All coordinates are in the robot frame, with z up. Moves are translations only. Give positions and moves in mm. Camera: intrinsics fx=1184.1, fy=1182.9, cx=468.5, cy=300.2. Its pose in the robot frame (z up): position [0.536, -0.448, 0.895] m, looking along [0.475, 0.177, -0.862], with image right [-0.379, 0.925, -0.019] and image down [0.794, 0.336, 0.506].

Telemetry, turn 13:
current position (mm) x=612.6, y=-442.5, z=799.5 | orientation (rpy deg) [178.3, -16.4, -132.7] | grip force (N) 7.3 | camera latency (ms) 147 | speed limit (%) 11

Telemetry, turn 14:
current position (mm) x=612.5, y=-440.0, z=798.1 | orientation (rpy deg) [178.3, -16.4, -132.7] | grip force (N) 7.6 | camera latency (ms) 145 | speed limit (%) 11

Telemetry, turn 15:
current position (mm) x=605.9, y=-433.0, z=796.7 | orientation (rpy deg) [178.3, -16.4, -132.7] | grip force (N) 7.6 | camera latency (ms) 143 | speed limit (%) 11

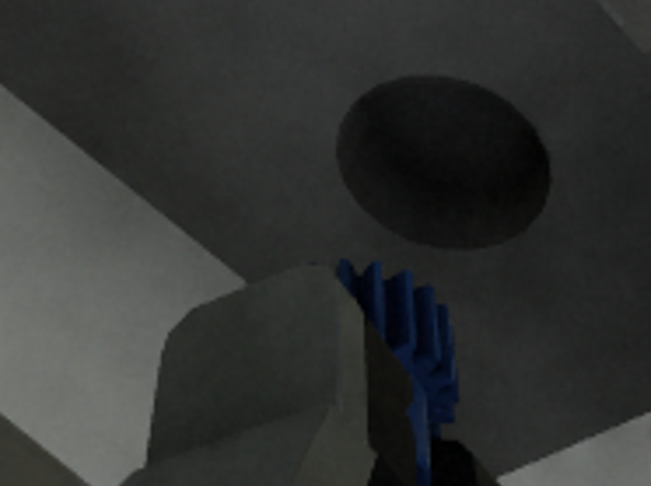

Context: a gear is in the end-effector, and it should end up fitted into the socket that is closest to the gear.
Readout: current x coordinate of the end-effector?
605.9 mm

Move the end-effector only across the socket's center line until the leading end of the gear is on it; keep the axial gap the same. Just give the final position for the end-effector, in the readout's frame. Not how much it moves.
x=595.6, y=-430.3, z=800.0

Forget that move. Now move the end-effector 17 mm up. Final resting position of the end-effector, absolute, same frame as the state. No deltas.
x=605.9, y=-433.0, z=813.7
